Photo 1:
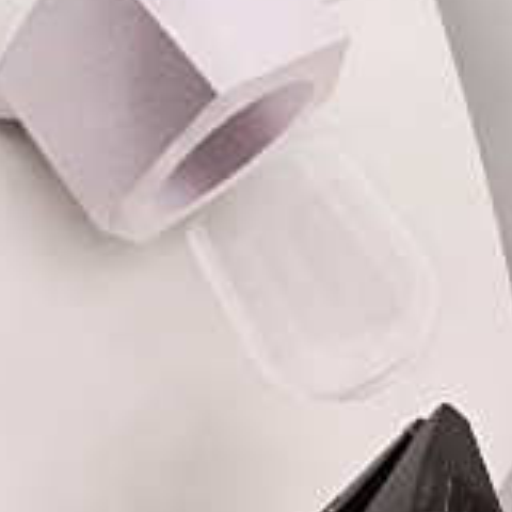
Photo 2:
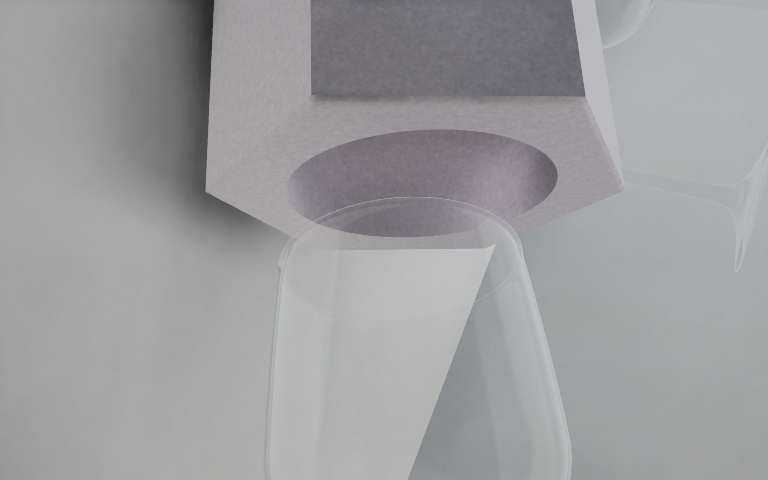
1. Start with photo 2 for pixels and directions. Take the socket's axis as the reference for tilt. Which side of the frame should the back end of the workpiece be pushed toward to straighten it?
Left
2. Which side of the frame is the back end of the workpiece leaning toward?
Right
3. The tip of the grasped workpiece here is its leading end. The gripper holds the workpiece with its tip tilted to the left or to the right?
The tip is tilted to the left.
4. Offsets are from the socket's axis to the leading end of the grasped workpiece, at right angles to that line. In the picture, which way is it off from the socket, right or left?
left
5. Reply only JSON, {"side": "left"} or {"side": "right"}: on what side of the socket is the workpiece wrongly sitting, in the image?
{"side": "left"}
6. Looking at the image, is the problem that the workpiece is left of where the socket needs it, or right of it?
It's left of it.
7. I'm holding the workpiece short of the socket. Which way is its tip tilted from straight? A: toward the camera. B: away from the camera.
B
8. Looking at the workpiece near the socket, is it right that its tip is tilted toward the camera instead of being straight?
No
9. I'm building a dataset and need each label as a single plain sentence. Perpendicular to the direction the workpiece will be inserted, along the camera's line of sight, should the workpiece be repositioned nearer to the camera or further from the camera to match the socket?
It should be repositioned nearer to the camera.
